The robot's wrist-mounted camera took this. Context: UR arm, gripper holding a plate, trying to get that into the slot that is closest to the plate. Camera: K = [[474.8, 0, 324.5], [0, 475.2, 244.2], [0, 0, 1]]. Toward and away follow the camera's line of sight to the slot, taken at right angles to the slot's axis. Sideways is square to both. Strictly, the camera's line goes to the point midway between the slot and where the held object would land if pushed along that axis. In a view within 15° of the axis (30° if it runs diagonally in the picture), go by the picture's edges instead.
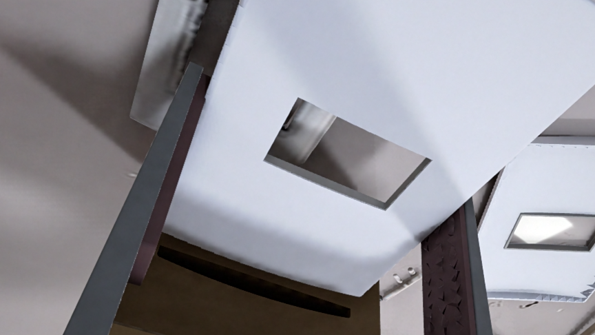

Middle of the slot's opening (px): (261, 287)
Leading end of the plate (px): (266, 265)
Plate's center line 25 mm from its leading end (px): (294, 226)
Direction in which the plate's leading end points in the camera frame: [-0.46, 0.54, 0.71]
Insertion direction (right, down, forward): [-0.48, 0.53, 0.70]
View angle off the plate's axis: 39°
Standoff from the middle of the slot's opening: 14.9 mm
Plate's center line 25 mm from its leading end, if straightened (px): (295, 227)
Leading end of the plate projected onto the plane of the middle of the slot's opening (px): (251, 284)

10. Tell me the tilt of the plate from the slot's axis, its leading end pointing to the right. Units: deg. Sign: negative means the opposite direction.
1
